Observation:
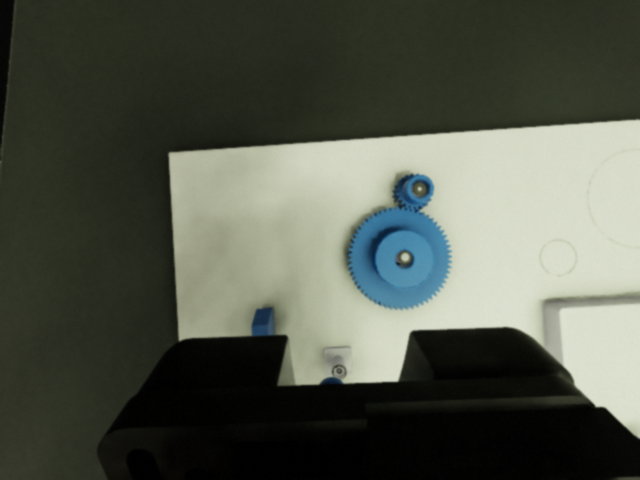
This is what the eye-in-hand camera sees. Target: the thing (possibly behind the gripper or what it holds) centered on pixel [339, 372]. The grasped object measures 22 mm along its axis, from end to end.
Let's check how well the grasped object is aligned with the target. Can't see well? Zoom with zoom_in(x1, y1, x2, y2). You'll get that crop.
zoom_in(270, 320, 370, 420)
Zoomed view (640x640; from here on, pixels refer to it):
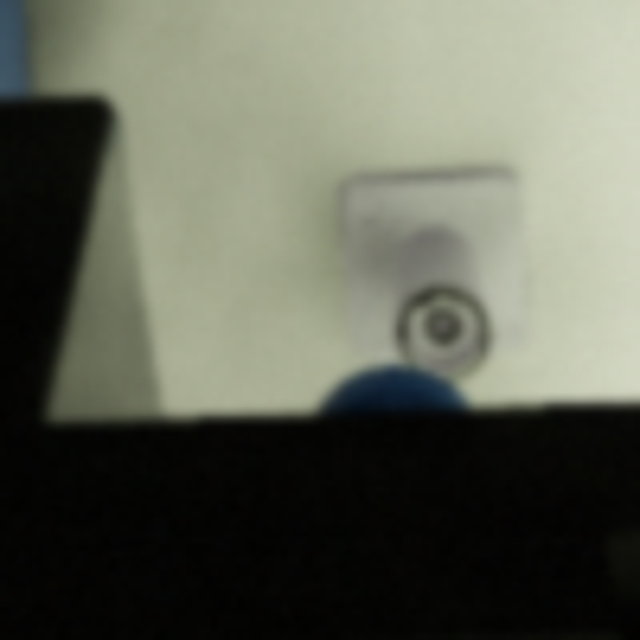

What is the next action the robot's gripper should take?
Swing the grasped object's back end 4.1° toward the viewer, pivoting on its leading end. Shift the grasped object 4.9 mm to the right and 2.4 mm toward the viewer. Then push it straight on.

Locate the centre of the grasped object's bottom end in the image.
[395, 448]

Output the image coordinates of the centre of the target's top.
[443, 336]

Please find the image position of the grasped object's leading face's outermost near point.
[388, 361]

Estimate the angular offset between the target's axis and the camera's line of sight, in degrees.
23.9°

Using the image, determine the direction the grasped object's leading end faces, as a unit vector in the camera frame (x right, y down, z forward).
[-0.01, -0.05, 1.00]

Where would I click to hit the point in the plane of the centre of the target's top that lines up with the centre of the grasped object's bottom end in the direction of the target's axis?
[391, 367]

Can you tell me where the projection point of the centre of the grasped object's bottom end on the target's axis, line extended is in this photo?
[452, 414]
